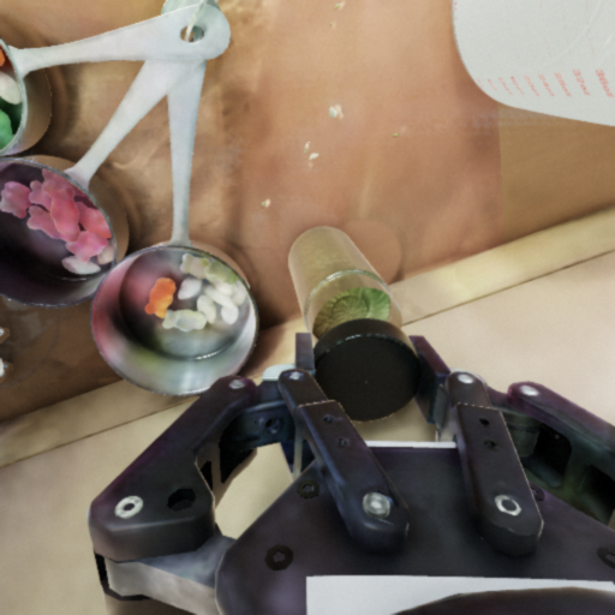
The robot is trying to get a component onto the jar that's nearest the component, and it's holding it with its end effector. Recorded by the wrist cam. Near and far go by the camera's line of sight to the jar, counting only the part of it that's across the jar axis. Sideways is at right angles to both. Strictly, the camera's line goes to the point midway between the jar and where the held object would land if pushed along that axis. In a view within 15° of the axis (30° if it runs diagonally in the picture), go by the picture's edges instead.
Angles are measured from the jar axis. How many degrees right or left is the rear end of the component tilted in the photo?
7° left.

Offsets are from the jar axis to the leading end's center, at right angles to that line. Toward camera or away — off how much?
11.0 mm away from the camera.

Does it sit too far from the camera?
Yes.

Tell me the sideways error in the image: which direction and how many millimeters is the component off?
Left, 4.8 mm

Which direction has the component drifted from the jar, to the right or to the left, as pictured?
It has drifted to the left.

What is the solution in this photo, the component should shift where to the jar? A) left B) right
B
